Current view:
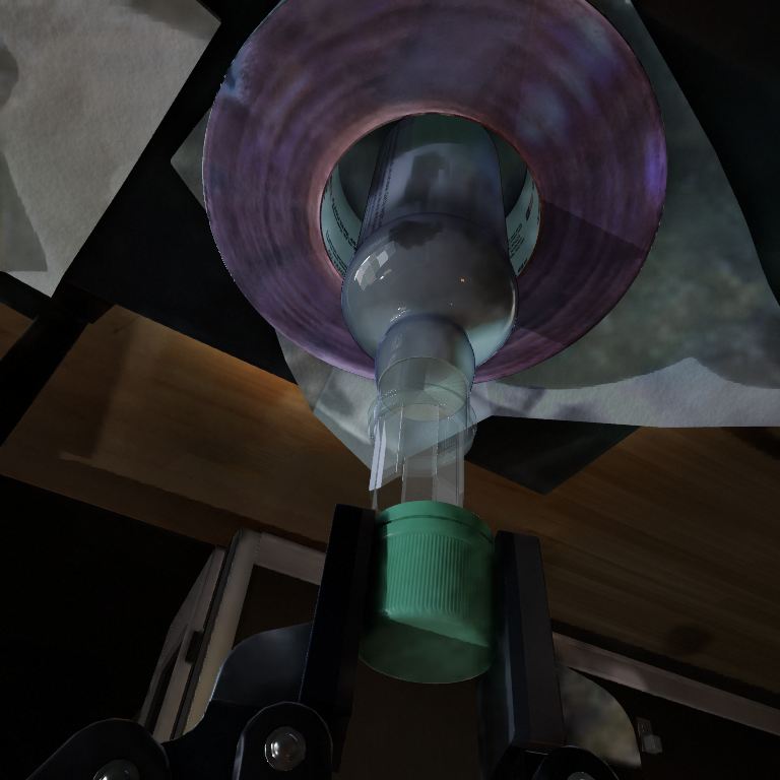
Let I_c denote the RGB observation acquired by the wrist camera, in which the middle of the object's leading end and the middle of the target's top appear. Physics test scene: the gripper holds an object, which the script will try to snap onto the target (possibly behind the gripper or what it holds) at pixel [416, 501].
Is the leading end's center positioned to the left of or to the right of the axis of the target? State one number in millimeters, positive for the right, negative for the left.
+3.1
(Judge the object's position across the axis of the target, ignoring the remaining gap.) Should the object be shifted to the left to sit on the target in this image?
Yes
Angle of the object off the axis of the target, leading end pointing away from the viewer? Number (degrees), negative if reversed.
+3
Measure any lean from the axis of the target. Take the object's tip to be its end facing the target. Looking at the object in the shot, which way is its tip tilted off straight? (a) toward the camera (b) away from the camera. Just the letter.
b
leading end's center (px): (429, 540)
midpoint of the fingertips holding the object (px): (428, 548)
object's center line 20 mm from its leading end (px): (424, 638)
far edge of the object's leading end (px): (427, 575)
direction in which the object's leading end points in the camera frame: [0.10, -0.65, 0.75]
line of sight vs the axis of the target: 55°
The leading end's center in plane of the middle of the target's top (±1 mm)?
no
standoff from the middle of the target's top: 8.6 mm
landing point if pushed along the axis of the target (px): (431, 503)
